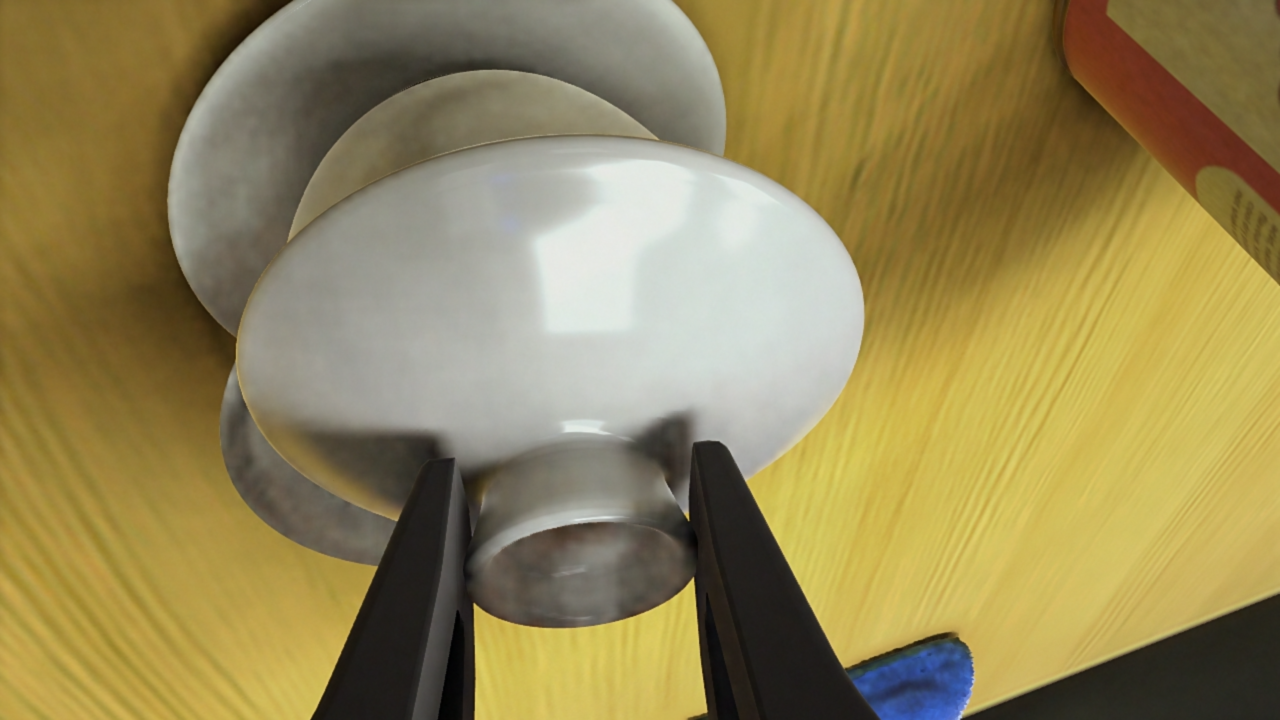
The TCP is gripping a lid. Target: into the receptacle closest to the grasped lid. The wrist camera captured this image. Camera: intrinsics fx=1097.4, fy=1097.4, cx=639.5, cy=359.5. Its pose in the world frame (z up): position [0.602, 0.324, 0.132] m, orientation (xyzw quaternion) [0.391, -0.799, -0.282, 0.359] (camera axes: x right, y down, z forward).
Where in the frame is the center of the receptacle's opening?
(545, 395)
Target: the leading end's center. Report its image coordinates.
(560, 366)
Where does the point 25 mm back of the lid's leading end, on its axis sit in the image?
(580, 547)
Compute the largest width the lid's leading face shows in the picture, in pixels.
624 px
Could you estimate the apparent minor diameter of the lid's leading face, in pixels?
390 px
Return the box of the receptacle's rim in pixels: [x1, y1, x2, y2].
[246, 168, 806, 559]
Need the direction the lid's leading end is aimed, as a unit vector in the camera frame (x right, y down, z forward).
[-0.13, -0.78, 0.61]
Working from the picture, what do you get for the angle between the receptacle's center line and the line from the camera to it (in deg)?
54 degrees
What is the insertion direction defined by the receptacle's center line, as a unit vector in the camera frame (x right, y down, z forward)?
[-0.35, -0.73, 0.58]
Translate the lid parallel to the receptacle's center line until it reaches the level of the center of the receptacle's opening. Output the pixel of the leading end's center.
(532, 301)
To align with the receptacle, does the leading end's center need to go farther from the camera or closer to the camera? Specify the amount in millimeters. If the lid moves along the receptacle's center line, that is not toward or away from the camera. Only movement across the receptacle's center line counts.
farther, 19.8 mm
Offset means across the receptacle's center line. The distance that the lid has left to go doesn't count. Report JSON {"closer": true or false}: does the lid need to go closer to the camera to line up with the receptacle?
{"closer": false}
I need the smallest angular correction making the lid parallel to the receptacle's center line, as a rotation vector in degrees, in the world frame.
[12, -6, 0]
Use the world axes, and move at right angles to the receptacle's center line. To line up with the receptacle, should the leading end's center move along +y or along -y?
+y
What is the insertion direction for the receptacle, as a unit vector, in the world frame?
[0.00, 0.00, -1.00]
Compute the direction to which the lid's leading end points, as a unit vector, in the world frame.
[-0.10, -0.21, -0.97]
